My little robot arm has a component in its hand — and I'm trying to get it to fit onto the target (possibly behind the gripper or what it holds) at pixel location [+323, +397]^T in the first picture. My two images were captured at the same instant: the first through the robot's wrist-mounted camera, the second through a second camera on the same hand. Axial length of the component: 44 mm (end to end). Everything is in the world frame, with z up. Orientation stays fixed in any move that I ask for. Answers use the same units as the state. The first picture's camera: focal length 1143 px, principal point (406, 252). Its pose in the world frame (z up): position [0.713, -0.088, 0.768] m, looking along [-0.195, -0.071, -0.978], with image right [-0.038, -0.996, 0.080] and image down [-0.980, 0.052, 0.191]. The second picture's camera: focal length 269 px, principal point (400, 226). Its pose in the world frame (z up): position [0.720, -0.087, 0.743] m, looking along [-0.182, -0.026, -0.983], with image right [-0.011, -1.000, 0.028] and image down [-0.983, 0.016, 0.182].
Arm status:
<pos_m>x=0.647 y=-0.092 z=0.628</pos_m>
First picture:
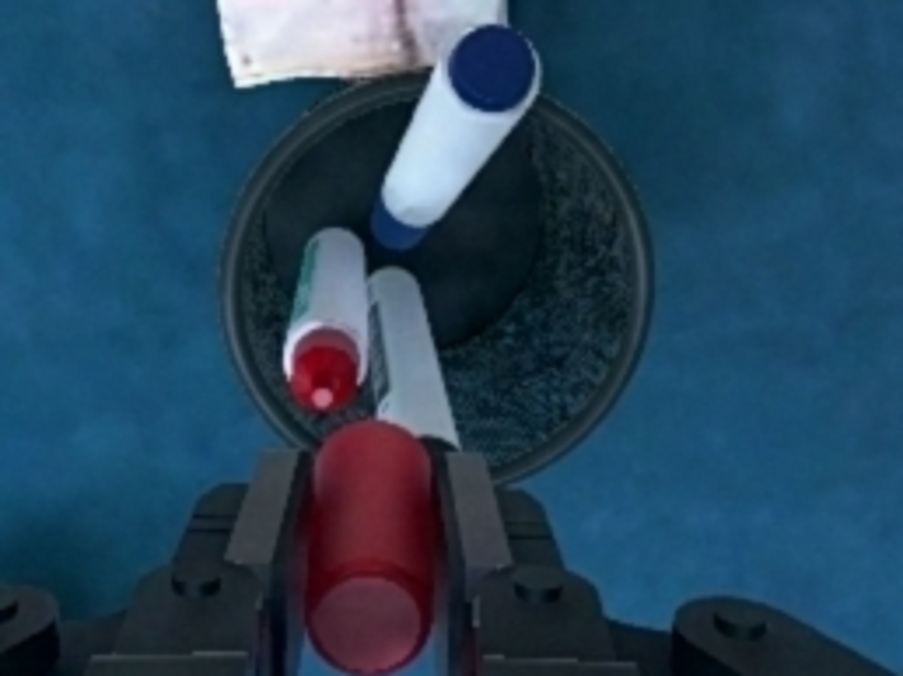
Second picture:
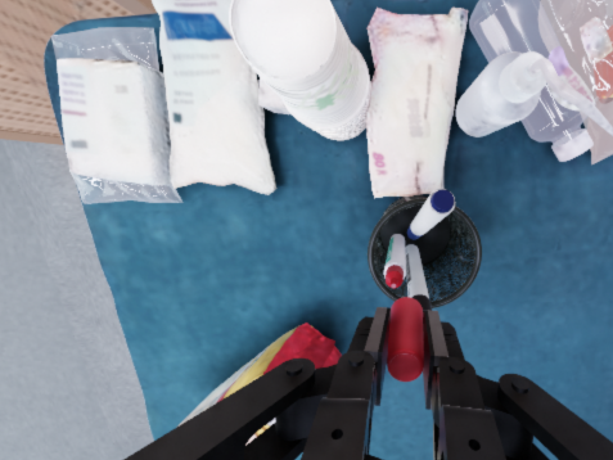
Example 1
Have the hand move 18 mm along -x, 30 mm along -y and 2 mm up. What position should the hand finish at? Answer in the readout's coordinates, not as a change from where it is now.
x=0.629 y=-0.122 z=0.630
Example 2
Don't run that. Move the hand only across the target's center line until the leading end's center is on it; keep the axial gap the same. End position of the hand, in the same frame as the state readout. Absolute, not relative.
x=0.650 y=-0.085 z=0.628
